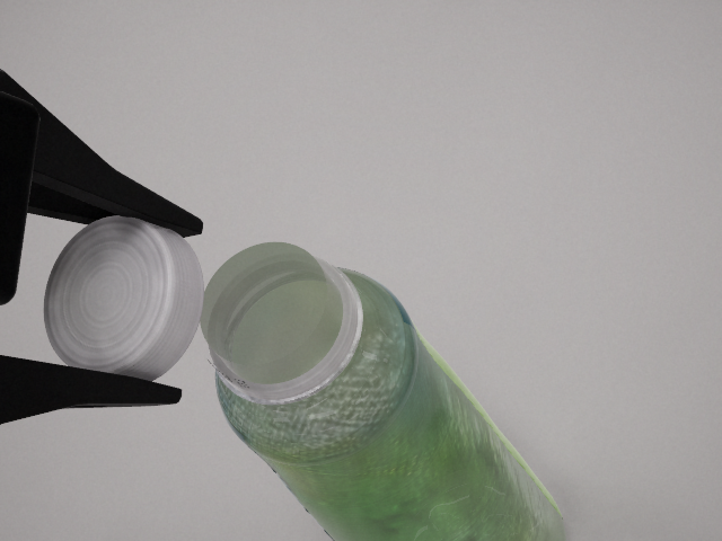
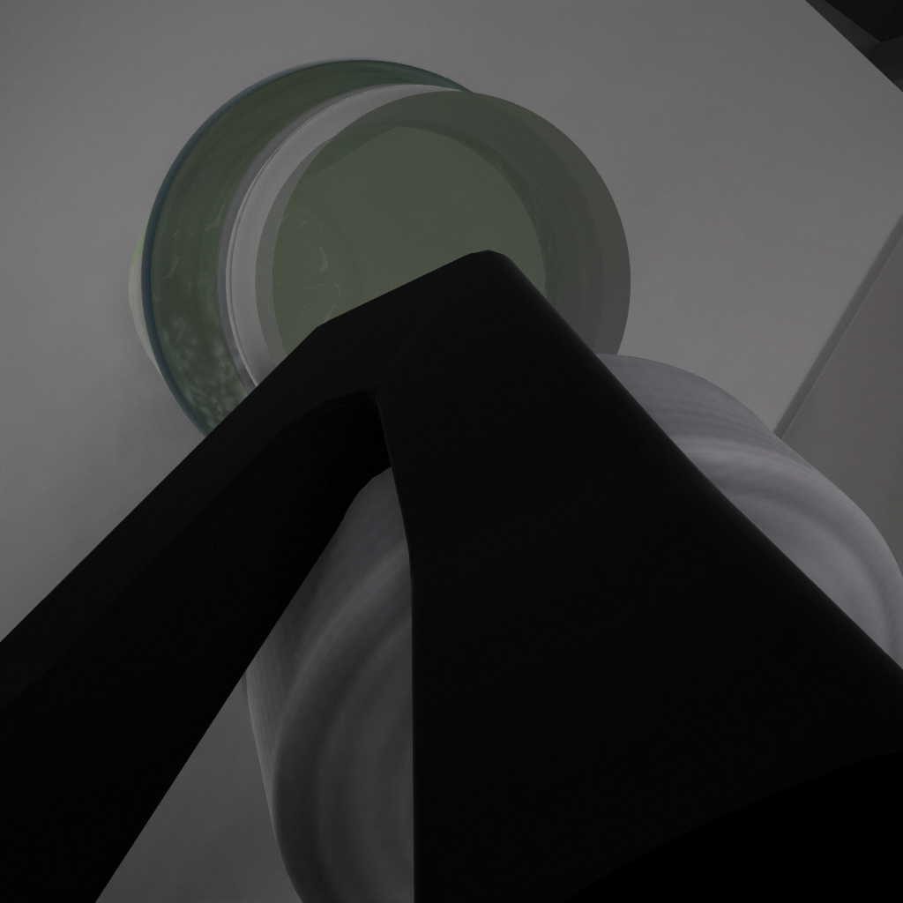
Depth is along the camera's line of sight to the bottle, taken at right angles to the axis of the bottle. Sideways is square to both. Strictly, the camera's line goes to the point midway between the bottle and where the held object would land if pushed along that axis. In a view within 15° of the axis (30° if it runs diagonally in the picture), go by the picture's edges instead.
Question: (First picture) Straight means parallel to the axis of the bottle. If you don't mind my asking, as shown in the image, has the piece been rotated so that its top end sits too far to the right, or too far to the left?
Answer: Its top end sits 17.8° too far to the left.

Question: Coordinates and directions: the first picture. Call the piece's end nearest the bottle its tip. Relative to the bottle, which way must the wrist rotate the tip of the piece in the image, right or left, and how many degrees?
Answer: Left, 17.8 degrees

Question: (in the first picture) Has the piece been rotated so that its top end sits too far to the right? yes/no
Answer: no

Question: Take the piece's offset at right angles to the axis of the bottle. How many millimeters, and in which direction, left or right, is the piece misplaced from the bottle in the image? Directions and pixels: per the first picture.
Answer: 23.4 mm, left
